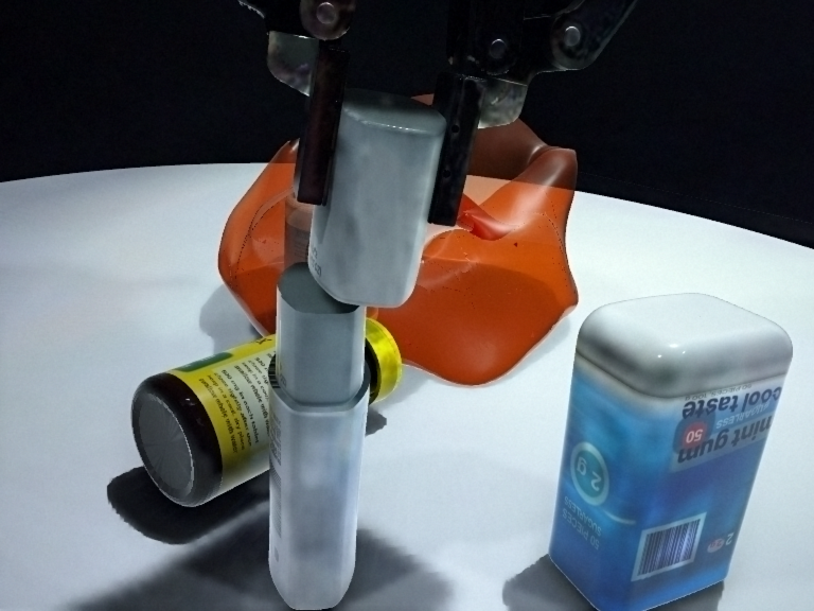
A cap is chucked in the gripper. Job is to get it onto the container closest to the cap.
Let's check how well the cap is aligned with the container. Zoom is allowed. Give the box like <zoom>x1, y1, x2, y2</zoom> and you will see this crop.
<zoom>180, 0, 560, 380</zoom>
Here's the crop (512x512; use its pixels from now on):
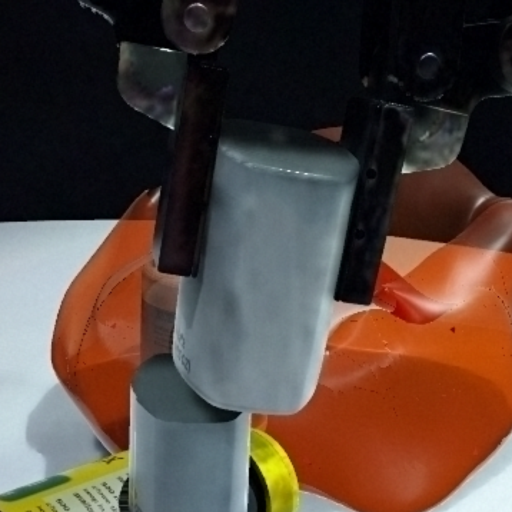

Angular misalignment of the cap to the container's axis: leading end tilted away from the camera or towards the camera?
Away

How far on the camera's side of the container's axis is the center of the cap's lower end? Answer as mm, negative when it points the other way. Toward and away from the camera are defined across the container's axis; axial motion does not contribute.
-0.3

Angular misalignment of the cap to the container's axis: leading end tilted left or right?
Left
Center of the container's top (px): (192, 383)
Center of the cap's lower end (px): (245, 362)
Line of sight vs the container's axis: 68 degrees
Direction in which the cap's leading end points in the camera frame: [-0.18, 0.88, 0.44]
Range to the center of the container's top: 19.9 cm
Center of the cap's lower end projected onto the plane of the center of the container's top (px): (243, 385)
